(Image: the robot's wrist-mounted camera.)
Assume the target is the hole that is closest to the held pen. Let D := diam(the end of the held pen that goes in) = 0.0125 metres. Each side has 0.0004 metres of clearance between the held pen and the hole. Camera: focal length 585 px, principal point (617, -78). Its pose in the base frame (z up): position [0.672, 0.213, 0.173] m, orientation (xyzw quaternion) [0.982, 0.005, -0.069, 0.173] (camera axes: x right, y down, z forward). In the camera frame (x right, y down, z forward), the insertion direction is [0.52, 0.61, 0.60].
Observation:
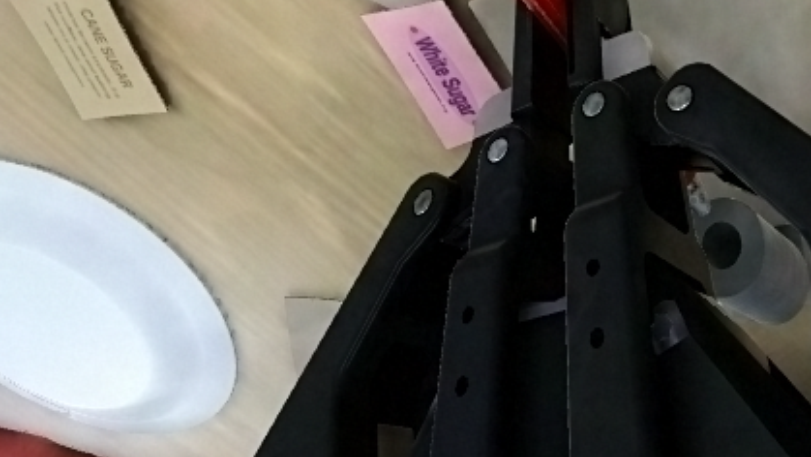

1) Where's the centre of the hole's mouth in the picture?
(721, 244)
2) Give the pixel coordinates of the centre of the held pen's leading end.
(705, 210)
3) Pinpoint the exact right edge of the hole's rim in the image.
(741, 241)
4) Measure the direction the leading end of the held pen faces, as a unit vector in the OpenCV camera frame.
[0.51, 0.80, 0.31]
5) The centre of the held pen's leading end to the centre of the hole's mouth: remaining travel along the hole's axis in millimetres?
17 mm
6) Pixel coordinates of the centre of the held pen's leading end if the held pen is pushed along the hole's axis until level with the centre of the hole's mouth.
(728, 227)
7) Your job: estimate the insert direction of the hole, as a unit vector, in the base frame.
[0.46, -0.78, -0.42]
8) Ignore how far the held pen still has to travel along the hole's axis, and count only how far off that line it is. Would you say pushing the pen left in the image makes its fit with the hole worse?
No
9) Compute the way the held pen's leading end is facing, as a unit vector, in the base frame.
[0.50, -0.86, -0.08]
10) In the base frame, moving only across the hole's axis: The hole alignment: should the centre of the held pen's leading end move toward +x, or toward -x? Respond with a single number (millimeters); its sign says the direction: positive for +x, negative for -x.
-2
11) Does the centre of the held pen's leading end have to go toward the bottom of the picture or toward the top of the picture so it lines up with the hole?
Down
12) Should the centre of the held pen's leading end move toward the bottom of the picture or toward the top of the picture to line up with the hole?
Down
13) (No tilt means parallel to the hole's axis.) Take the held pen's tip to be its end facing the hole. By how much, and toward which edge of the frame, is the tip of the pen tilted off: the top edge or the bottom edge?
20.0° toward the bottom edge
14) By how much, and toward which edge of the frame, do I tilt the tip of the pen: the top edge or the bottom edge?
20.0° toward the top edge
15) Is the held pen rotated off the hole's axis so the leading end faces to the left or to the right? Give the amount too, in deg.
1.7° right
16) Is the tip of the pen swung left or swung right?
It's swung right.
